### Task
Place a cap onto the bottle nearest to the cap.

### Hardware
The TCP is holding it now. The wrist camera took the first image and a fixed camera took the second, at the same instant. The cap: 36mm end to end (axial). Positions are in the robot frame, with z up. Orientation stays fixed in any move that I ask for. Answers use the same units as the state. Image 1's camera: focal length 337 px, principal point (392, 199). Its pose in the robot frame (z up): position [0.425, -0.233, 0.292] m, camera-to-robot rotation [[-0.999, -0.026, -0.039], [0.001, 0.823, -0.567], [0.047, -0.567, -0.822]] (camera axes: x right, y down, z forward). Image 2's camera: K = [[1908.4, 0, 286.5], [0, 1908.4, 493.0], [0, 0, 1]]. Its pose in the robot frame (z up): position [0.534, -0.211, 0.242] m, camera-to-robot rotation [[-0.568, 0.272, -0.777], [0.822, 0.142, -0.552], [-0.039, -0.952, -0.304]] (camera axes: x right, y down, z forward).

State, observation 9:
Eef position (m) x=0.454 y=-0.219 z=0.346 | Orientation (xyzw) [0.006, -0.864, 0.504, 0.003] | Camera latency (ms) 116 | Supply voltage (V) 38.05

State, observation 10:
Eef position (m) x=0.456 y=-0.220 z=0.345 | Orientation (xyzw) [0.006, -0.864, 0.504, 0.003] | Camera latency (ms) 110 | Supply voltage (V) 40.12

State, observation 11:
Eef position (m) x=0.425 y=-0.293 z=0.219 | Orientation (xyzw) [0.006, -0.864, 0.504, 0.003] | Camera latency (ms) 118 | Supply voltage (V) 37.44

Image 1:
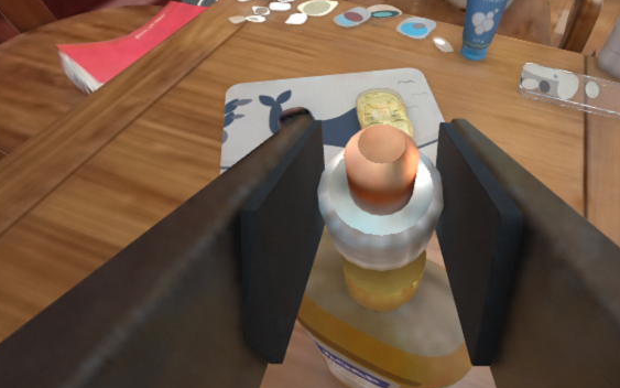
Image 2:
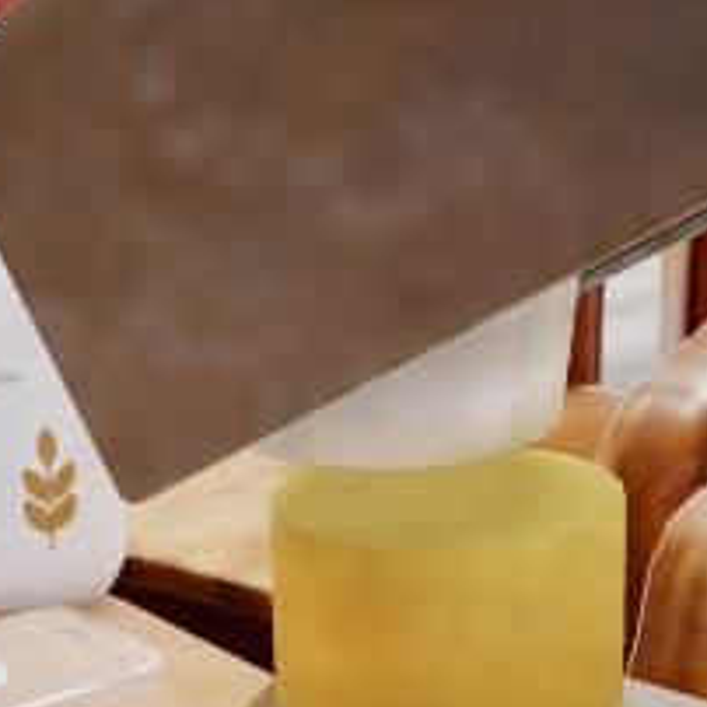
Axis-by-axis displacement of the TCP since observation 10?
x=-0.031 y=-0.073 z=-0.126
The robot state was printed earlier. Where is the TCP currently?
x=0.425 y=-0.293 z=0.219
